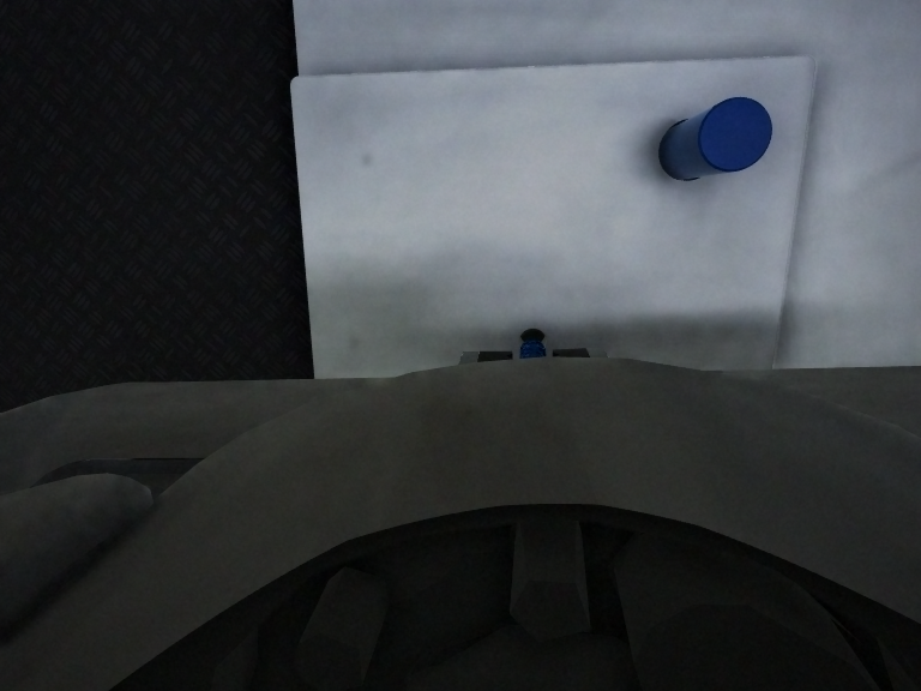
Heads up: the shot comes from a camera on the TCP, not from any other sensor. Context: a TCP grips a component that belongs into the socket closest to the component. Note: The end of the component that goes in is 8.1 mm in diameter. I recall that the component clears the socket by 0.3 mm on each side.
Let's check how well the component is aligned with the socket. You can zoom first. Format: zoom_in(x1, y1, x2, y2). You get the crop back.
zoom_in(470, 290, 590, 410)
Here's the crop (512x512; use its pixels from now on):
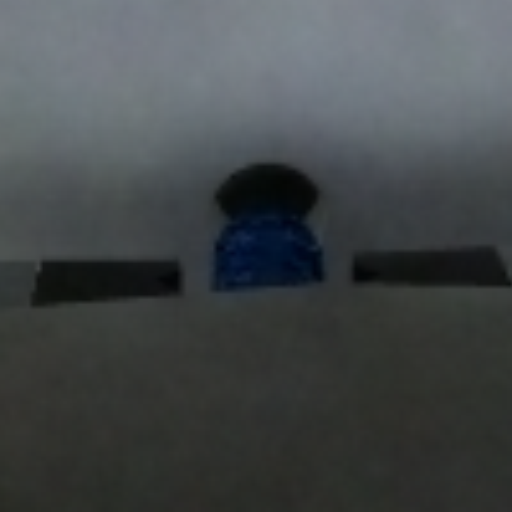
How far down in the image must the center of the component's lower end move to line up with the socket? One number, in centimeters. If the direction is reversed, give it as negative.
-0.19
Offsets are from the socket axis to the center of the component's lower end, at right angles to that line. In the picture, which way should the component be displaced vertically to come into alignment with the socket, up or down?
Up
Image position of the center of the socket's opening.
(268, 221)
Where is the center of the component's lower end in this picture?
(267, 257)
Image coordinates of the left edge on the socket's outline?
(209, 219)
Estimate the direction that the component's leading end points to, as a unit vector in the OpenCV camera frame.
[0.11, -0.43, 0.90]
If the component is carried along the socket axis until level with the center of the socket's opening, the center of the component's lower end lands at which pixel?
(267, 244)
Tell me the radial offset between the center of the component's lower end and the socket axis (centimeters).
0.19 cm
